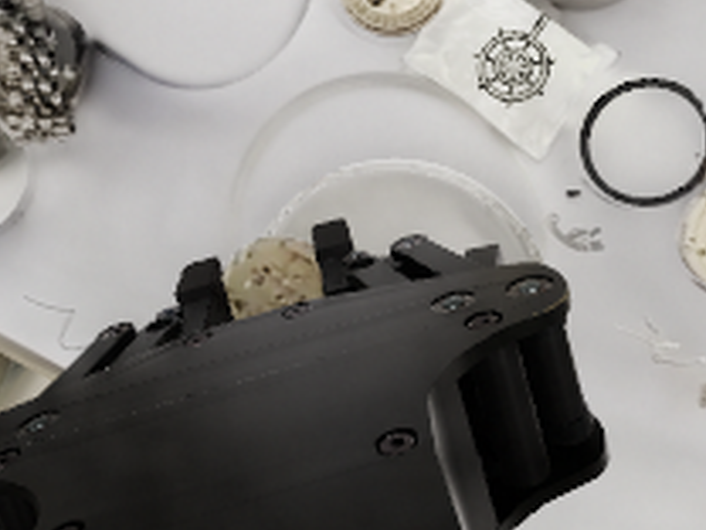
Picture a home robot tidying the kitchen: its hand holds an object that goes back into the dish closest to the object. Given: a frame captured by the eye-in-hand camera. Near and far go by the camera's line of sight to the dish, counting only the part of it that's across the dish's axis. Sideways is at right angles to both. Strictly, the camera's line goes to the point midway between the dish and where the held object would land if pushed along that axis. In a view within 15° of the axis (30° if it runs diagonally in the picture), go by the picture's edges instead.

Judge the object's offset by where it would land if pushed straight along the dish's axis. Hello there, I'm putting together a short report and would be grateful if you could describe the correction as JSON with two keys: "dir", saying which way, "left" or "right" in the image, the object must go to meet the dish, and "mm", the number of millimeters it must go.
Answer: {"dir": "right", "mm": 25.3}
